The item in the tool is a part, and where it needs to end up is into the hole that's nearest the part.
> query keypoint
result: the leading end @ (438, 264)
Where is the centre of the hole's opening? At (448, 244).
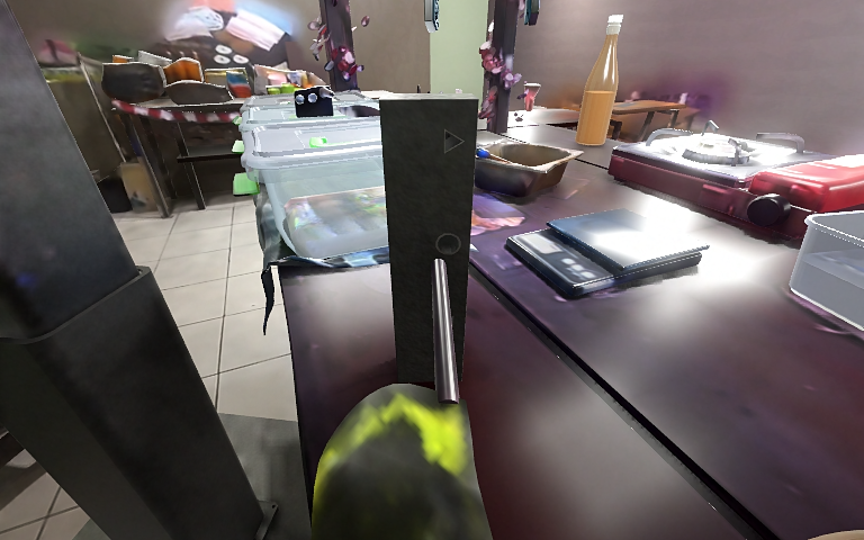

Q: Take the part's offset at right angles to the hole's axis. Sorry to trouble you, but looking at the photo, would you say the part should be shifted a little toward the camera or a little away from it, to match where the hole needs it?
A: toward
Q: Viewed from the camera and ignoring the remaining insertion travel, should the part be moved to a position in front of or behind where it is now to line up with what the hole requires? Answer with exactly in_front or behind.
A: in_front
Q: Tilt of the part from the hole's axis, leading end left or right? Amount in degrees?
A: 1 degree left
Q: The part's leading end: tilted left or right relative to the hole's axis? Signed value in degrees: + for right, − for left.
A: -1
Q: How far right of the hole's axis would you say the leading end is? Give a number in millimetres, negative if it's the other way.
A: -7.1
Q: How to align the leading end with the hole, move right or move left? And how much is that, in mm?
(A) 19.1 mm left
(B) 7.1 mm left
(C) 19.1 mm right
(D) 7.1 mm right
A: D
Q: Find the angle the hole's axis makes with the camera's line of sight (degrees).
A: 27
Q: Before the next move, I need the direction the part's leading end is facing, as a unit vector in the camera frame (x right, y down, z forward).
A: [-0.05, -0.52, 0.85]
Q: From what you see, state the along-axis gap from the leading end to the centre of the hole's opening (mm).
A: 18.2
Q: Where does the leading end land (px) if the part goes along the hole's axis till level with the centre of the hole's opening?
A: (436, 249)
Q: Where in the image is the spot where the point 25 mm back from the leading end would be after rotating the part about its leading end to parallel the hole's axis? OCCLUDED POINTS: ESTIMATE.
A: (440, 290)
